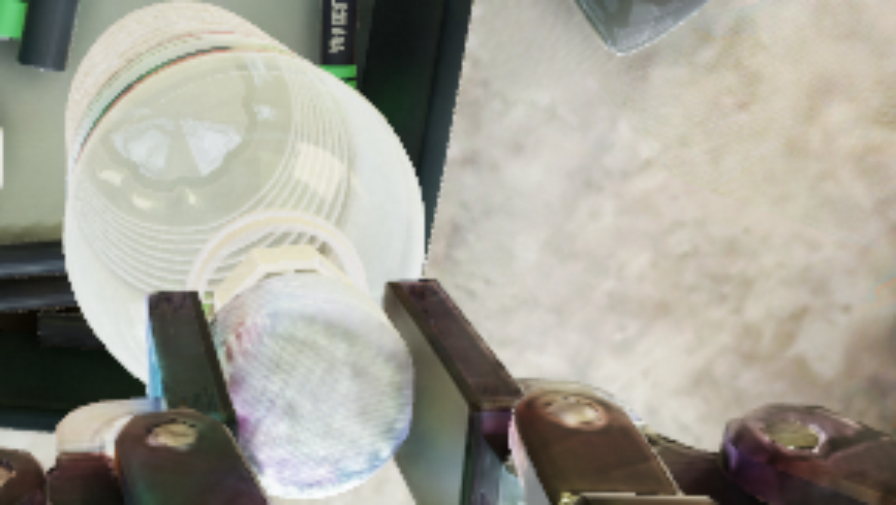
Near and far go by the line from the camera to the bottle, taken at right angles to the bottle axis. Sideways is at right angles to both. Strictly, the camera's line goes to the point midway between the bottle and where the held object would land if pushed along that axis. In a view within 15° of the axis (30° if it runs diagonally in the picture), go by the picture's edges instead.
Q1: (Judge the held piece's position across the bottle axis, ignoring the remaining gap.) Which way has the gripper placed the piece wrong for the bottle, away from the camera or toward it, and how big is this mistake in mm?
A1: Toward the camera, 2.2 mm.
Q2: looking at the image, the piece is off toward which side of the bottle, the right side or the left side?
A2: the left side
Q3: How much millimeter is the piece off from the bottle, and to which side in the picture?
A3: 2.3 mm to the left
